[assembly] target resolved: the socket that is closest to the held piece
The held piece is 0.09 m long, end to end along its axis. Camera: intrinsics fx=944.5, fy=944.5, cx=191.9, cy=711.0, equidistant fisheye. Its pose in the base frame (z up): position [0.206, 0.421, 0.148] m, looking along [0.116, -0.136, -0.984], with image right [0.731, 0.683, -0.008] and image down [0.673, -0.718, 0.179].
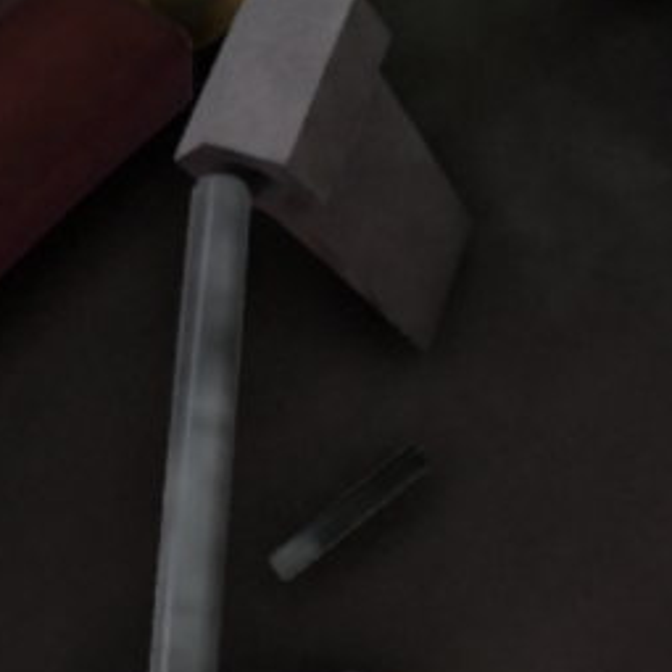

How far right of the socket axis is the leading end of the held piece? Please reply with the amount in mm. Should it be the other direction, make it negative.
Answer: -2.6

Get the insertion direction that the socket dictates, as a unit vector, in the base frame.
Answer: [-0.39, 0.92, 0.00]

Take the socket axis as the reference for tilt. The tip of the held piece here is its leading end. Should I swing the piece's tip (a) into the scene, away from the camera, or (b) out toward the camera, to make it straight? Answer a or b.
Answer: b

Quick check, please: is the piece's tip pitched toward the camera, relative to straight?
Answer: No

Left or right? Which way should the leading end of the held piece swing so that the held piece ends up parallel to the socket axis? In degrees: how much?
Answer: right, 14 deg

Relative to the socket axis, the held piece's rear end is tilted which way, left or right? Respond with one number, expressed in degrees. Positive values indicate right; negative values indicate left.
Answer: 14

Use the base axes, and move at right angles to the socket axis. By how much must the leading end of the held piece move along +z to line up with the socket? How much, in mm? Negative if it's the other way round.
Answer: -0.2

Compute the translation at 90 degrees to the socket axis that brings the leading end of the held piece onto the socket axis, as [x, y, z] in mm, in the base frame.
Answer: [2.4, 1.0, -0.2]
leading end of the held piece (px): [221, 186]
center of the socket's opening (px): [248, 181]
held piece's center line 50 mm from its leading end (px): [187, 622]
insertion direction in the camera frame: [0.34, -0.92, -0.17]
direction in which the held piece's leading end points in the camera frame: [0.08, -1.00, 0.04]
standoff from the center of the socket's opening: 1.8 mm
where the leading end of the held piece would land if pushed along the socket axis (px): [227, 174]
